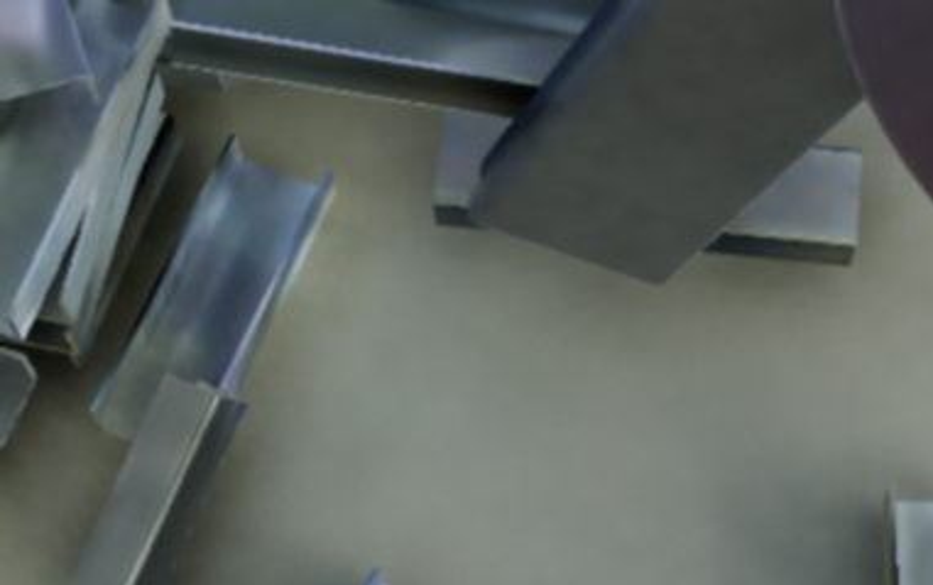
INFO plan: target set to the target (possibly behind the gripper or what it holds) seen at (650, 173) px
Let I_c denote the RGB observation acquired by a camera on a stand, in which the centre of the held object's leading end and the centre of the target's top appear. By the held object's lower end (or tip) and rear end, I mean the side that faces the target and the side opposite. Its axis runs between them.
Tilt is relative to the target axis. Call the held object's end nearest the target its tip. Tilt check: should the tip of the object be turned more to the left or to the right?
right
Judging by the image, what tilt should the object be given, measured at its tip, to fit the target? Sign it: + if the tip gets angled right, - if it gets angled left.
8°
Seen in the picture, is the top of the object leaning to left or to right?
right
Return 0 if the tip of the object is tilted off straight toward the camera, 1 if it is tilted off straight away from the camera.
0
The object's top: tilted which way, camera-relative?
Away from the camera.
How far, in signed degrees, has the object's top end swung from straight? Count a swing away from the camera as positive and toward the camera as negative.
+9°
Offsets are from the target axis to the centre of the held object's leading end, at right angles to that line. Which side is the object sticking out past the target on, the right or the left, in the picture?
left
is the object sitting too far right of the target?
no
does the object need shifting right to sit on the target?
yes
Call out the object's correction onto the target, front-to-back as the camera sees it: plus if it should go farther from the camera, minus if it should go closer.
+5.4 mm
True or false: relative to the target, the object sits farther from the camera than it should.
False
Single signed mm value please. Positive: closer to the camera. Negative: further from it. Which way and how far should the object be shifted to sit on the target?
-5.4
